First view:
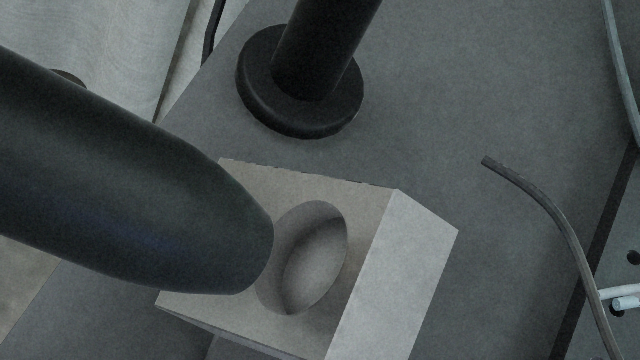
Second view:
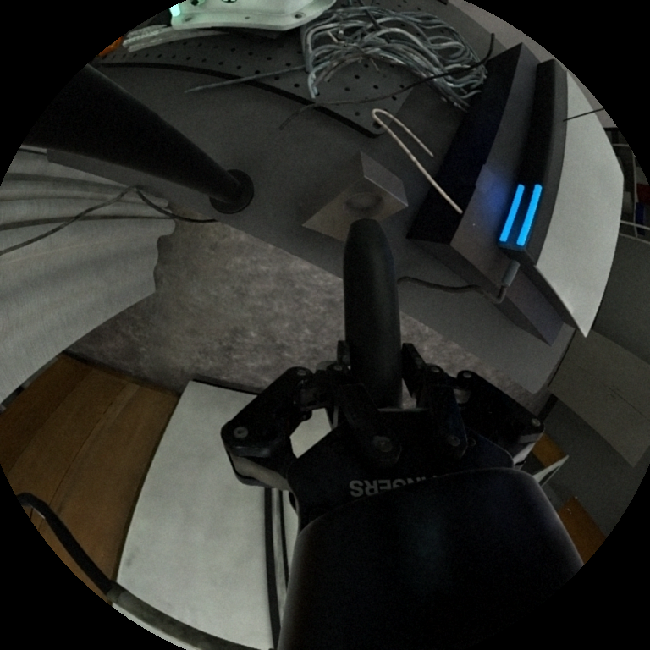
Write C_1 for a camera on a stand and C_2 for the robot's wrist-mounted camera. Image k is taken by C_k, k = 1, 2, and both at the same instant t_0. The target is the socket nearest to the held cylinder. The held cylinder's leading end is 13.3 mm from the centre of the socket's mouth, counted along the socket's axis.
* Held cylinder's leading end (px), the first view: (245, 252)
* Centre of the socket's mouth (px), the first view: (299, 256)
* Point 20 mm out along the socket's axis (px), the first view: (248, 228)
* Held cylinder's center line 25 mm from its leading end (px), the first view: (172, 219)
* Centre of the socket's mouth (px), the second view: (364, 206)
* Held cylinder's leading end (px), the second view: (365, 225)
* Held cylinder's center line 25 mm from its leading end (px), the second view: (367, 254)
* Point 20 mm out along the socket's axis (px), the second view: (366, 226)
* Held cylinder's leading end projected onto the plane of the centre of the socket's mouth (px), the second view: (363, 211)
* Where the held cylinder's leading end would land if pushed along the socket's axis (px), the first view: (278, 270)
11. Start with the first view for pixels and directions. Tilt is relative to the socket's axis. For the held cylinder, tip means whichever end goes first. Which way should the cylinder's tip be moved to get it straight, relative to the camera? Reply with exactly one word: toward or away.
away
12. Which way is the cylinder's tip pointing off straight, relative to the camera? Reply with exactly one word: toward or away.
toward
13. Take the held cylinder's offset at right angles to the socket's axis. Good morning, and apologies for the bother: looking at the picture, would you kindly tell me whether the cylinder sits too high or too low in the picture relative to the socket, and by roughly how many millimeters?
Too low, by 6 mm
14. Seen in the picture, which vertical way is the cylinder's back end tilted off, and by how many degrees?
Down, 3°
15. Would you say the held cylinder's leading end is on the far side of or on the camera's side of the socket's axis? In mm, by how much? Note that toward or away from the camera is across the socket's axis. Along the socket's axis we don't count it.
5 mm to the far side
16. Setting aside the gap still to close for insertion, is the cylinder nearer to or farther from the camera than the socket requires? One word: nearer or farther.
farther
